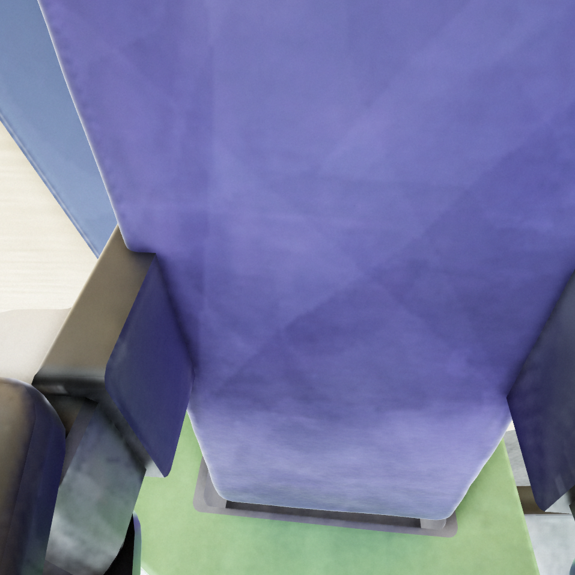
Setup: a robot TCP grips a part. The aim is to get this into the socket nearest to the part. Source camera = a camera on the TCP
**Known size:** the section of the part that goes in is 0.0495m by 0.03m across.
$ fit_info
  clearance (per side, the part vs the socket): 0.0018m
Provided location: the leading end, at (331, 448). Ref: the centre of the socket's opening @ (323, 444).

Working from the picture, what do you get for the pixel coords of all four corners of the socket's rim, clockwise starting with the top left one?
(229, 380), (427, 392), (447, 530), (199, 507)

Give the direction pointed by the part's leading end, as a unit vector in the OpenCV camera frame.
[0.04, 0.72, 0.70]

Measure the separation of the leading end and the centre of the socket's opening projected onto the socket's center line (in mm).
2 mm

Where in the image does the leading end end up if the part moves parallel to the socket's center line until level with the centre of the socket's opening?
(331, 452)

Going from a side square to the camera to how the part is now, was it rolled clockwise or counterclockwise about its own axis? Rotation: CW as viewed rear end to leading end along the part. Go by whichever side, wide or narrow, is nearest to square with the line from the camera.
counterclockwise

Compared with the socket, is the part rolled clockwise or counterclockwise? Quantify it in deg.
counterclockwise, 0.3°

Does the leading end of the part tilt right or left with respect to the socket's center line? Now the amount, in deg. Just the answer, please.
left, 0.6°

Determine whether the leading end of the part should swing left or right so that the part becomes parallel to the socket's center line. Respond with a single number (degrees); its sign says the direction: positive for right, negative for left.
0.6

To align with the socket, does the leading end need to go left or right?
left

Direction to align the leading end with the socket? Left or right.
left

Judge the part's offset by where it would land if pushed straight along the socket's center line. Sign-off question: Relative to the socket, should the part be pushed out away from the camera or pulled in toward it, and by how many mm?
Out away from the camera, 2 mm
